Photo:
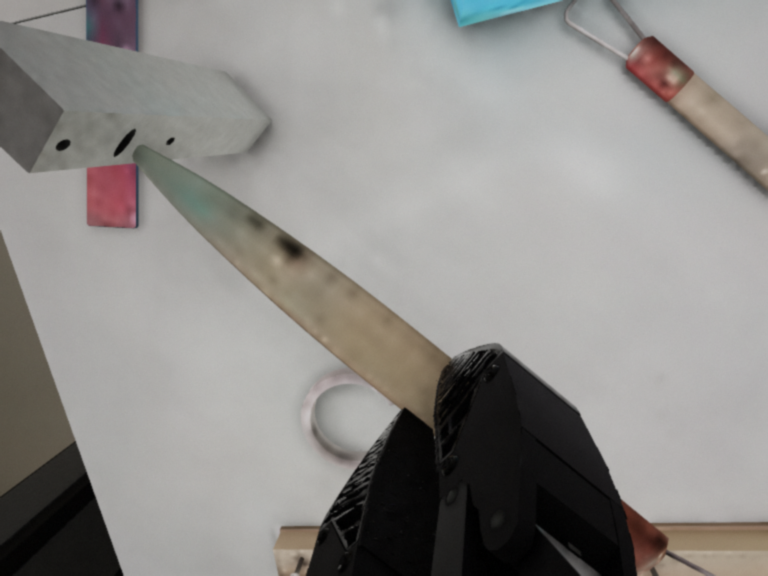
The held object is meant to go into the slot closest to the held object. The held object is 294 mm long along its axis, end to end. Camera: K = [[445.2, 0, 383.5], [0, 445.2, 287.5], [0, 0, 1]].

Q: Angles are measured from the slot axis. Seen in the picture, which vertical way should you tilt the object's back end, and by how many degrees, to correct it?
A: Down, 6.1°

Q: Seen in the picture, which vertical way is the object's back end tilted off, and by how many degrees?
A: Up, 6.1°

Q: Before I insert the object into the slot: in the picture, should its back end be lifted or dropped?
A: Dropped

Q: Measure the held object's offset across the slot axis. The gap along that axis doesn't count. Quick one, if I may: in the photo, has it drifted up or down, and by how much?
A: Up, 1 mm

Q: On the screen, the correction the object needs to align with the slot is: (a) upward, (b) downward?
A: (b) downward

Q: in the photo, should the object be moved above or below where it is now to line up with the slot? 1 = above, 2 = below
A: 2

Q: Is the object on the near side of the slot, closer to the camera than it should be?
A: Yes
